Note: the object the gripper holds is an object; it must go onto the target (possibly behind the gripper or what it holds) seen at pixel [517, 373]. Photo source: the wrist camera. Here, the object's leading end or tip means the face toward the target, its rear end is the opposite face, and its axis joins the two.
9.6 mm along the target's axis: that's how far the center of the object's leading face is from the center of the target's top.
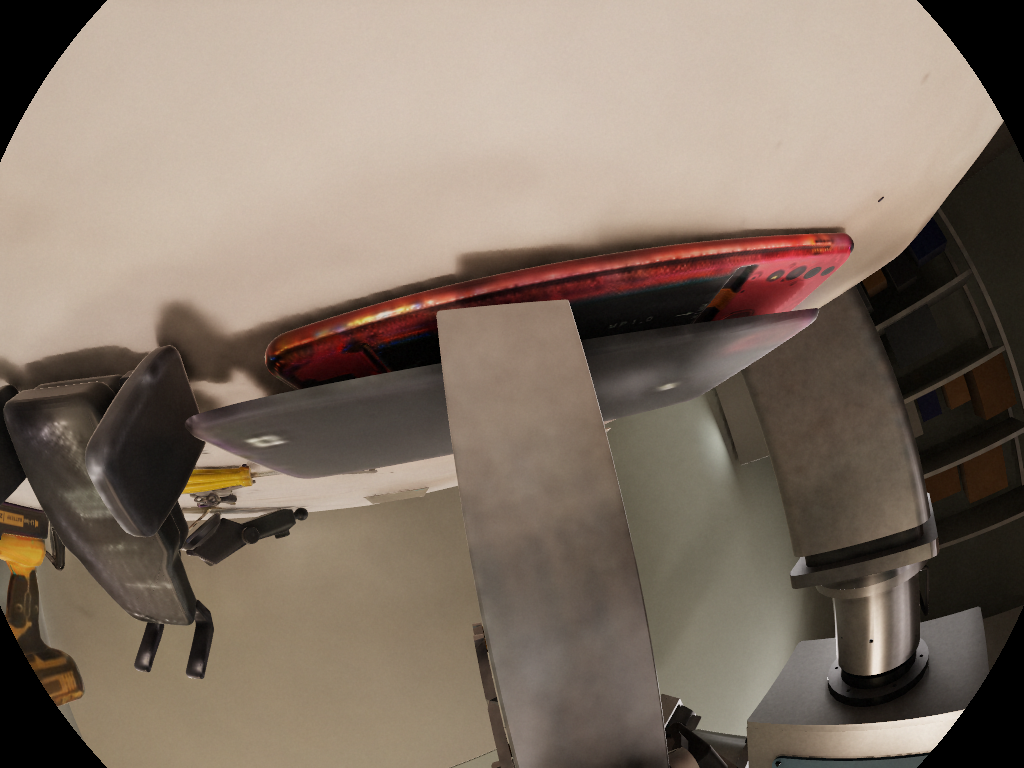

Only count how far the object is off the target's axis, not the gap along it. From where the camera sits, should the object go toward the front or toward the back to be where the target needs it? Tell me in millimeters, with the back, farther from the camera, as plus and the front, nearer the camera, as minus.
-3.1 mm
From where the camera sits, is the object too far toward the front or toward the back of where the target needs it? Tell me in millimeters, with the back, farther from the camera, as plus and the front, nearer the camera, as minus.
+3.1 mm
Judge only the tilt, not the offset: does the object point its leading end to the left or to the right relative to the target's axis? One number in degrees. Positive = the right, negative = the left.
0
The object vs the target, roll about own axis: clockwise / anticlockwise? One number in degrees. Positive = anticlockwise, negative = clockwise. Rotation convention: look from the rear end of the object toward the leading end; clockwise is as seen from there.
-7
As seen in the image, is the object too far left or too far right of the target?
Too far right
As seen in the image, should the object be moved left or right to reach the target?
Left
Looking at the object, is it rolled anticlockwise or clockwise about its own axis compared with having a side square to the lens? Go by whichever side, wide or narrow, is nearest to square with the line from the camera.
clockwise
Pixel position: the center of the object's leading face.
(529, 407)
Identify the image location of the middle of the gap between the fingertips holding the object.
(480, 363)
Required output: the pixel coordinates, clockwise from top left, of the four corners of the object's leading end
(149, 421), (829, 305), (693, 397), (301, 476)
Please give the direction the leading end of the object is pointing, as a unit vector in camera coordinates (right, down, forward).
[-0.23, -0.92, 0.31]
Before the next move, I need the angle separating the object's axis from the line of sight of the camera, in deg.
76
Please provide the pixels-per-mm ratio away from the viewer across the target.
1.2
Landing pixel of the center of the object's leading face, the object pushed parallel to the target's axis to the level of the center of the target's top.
(520, 376)
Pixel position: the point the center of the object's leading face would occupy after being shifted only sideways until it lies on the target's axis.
(526, 405)
